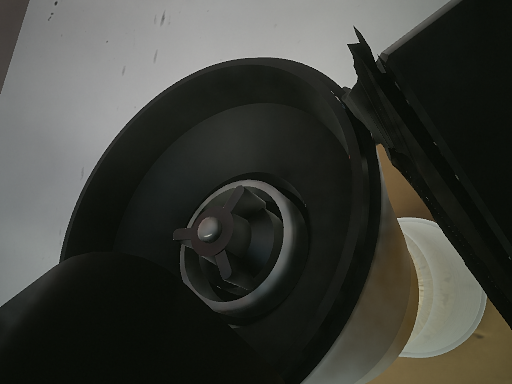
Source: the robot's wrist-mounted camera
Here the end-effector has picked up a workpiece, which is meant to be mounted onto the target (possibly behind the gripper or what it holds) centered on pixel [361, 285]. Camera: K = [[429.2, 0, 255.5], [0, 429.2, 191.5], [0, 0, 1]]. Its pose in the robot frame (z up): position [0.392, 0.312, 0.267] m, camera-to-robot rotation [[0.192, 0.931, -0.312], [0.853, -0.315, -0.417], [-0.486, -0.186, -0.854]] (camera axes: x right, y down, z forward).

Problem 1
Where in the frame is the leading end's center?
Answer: x=324, y=291
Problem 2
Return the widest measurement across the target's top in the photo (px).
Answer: 141 px
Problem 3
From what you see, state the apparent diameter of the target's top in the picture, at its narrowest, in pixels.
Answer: 132 px
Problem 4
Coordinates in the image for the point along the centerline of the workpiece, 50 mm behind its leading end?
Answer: x=203, y=226
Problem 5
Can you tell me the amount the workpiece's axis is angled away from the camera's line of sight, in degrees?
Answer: 27°
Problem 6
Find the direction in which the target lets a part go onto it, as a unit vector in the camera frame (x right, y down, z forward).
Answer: [0.49, 0.19, 0.85]
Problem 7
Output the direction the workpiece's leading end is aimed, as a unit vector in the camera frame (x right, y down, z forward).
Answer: [0.53, 0.39, 0.75]
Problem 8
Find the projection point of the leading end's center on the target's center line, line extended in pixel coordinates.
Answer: x=337, y=285
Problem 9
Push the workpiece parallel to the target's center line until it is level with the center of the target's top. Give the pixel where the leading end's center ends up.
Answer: x=349, y=290
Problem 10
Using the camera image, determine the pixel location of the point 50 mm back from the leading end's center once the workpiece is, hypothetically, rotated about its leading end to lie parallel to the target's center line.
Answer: x=212, y=295
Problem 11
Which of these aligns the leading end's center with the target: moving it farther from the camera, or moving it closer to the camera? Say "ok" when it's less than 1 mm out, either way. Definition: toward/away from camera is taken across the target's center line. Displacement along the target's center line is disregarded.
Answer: Closer
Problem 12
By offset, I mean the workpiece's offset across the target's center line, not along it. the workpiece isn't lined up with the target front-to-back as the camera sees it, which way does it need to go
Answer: forward, toward the camera
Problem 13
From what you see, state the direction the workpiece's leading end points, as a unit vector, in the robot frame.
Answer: [0.23, 0.01, -0.97]
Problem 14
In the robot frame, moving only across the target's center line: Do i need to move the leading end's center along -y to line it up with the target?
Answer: No
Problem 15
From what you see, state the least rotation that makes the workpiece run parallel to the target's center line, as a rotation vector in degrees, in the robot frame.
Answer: [-1, 13, 0]
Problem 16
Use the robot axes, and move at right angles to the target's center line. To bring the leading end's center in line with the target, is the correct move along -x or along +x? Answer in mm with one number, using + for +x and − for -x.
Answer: -0.7
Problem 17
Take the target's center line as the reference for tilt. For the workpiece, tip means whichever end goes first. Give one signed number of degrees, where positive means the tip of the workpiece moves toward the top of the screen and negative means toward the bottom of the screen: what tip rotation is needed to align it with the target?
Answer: 13
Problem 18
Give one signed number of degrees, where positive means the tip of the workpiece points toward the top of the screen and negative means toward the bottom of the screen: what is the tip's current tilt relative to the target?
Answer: -13
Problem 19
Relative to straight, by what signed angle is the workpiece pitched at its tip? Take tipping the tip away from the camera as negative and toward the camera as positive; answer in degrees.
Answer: +3°
